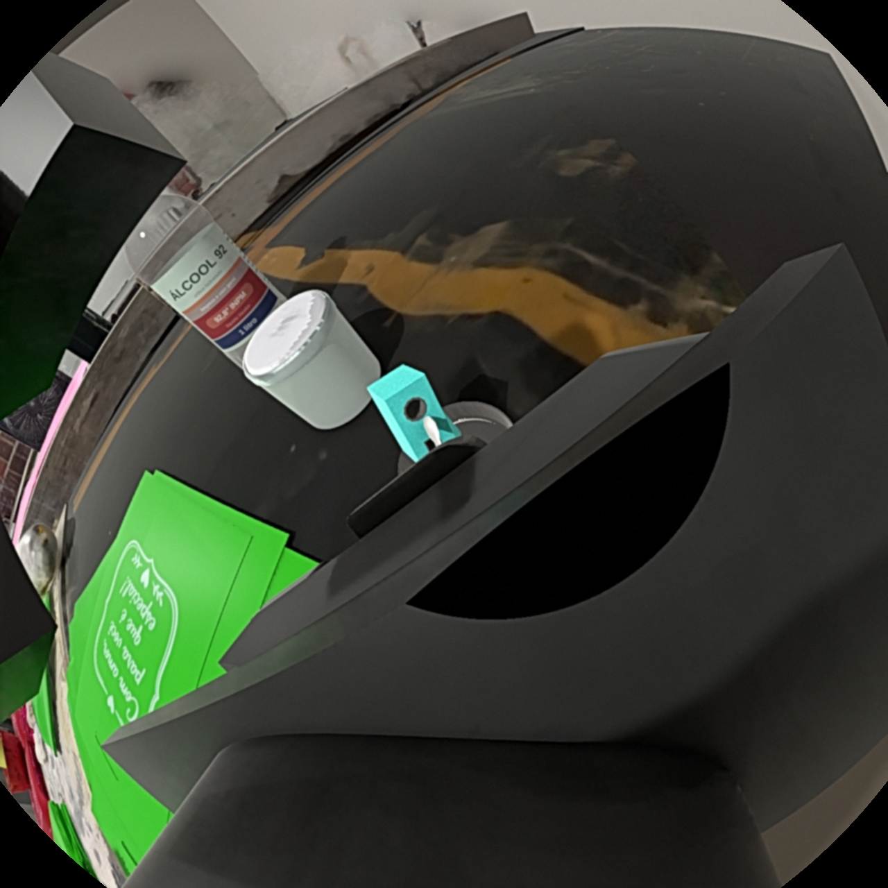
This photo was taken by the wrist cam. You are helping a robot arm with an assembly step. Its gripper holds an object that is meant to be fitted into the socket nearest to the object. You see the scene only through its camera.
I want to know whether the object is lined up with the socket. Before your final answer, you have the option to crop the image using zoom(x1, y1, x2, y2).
zoom(370, 370, 470, 470)
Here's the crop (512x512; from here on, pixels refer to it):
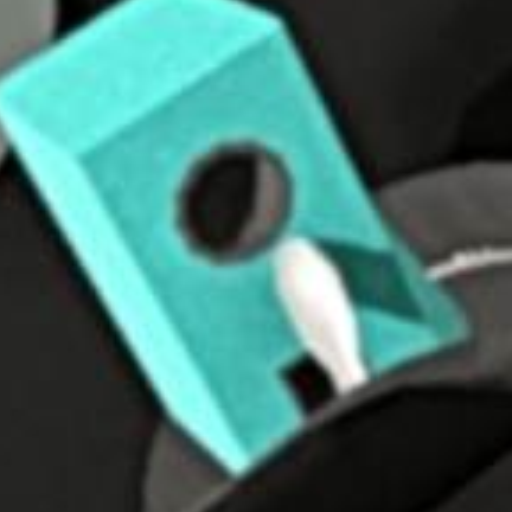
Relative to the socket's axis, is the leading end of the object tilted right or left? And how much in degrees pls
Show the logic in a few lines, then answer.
Leading end at [291, 248]
10 mm back along its center line: [324, 319]
If it were straight, that would be at [346, 284]
The difference has a component of 19.8 px left
At about 11.7 px/mm, that's 19.8 / 11.7 = 1.7 mm
Its tail end leans asin(1.7 / 10) = 10° that way, so its leading end points right
Answer: Right, 10 degrees
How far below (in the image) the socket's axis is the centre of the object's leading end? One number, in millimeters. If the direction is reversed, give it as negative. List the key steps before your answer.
Leading end at [291, 248], socket at [234, 203]
Gap along the axis ≈ 0.5 mm
Pushed straight in, it lands at [289, 246]
Its miss has a component of 52.0 px toward the bottom of the picture
Scale that way ≈ 11.71 px/mm
Offset = 52.0 / 11.71 = 4.4 mm
Answer: +4.4
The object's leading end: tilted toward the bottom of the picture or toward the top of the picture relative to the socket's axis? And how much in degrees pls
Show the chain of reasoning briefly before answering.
Leading end at [291, 248]
10 mm back along its center line: [324, 319]
If it were straight, that would be at [346, 284]
The difference has a component of 33.3 px toward the bottom of the picture
At about 12.07 px/mm, that's 33.3 / 12.07 = 2.8 mm
Its tail end leans asin(2.8 / 10) = 16° that way, so its leading end points toward the top of the picture
Answer: Up, 16 degrees
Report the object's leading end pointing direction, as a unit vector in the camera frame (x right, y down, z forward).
[-0.29, -0.60, 0.74]
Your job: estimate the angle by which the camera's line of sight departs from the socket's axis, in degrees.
29 degrees
